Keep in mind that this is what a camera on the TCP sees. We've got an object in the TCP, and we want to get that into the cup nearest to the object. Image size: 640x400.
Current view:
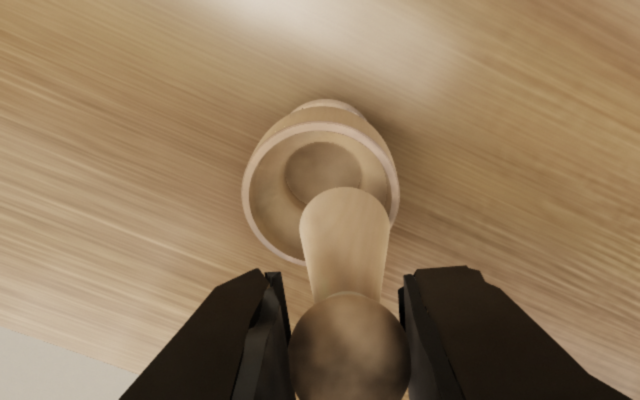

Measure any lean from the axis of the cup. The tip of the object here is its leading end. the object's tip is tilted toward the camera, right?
no

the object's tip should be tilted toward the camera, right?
yes

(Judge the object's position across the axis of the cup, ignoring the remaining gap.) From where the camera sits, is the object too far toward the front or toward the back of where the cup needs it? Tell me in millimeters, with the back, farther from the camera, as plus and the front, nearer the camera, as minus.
+3.8 mm

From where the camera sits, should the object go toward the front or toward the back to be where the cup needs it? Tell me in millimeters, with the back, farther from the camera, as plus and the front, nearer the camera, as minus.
-3.8 mm

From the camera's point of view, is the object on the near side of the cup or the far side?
The far side.

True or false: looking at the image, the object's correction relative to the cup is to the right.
False

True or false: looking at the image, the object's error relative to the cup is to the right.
True

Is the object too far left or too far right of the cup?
right
